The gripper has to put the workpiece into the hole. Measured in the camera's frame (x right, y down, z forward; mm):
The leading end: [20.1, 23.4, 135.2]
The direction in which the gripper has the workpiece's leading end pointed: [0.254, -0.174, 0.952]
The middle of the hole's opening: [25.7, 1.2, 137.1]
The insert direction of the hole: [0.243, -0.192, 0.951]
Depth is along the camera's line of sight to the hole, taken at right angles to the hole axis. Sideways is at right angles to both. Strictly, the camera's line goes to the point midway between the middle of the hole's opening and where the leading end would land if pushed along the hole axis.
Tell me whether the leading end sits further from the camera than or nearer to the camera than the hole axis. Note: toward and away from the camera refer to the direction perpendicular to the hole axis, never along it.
further

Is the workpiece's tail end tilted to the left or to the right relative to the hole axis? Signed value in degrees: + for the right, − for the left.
-1

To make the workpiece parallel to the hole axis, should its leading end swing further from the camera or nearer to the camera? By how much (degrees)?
1 degree nearer
